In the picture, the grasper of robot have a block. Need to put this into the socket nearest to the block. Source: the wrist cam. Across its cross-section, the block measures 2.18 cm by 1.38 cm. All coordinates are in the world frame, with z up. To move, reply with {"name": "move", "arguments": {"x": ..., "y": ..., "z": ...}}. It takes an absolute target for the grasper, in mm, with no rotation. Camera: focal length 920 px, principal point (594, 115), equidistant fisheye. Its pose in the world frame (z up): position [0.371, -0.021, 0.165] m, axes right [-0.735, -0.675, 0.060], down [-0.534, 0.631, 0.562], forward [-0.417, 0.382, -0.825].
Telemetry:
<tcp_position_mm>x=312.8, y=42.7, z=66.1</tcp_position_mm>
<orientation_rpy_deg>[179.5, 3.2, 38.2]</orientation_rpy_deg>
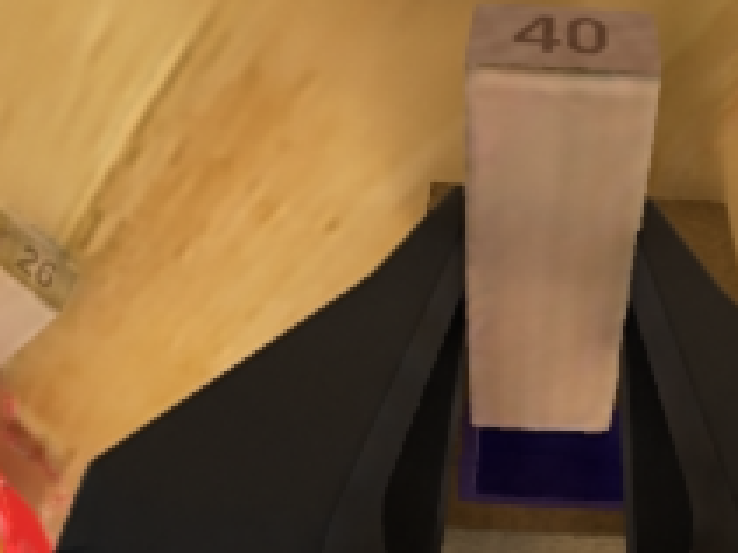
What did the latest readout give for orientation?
[179.5, 3.2, 38.2]
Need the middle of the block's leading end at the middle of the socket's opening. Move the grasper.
{"name": "move", "arguments": {"x": 306.6, "y": 46.4, "z": 72.5}}
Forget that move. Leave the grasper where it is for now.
{"name": "move", "arguments": {"x": 312.8, "y": 42.7, "z": 66.1}}
